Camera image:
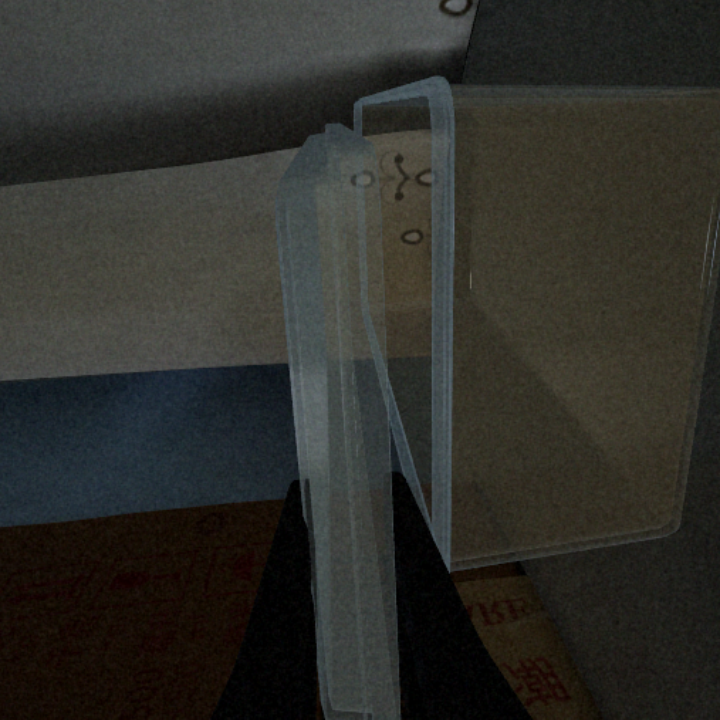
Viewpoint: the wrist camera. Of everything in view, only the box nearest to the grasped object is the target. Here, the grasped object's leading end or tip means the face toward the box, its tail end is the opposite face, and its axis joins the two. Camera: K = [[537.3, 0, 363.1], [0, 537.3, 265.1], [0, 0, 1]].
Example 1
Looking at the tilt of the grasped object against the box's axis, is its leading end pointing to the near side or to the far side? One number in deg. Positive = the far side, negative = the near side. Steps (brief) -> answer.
If it were straight, the grasped object would be seen about 86° from end-on
It's seen about 88° from end-on
Its tail end leans 88 - 86 = 2° to the far side, so its leading end points to the near side
Answer: -2
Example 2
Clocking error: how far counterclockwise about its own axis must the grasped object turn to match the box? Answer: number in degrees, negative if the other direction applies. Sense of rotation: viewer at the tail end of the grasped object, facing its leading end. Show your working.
Across its leading end, its midline runs from [347, 127] to [366, 466]
Matched to the box, that would run from [347, 127] to [366, 466]
So it's rolled about 0°
Answer: 0
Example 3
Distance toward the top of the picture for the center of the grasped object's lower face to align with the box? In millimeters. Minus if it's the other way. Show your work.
Leading end at [357, 312], box at [379, 257]
Gap along the axis ≈ 9.3 mm
Pushed straight on, it lands at [388, 310]
Its miss has a component of 53.6 px toward the bottom of the picture
Scale that way ≈ 3.1 px/mm
Offset = 53.6 / 3.1 = 17.3 mm
Answer: 17.3
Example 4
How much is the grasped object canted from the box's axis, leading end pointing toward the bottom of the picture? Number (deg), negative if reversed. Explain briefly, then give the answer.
Leading end at [357, 312]
10 mm back along its center line: [325, 315]
If it were straight, that would be at [325, 315]
The difference has a component of 0.1 px toward the bottom of the picture
At about 3.29 px/mm, that's 0.1 / 3.29 = 0.0 mm
Its tail end leans asin(0.0 / 10) = 0° that way
Answer: 0
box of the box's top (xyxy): [353, 78, 434, 596]
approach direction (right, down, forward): [0.99, -0.06, 0.08]
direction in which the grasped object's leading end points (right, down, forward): [1.00, -0.07, 0.05]
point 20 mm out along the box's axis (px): [319, 261]
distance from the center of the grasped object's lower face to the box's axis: 23.0 mm
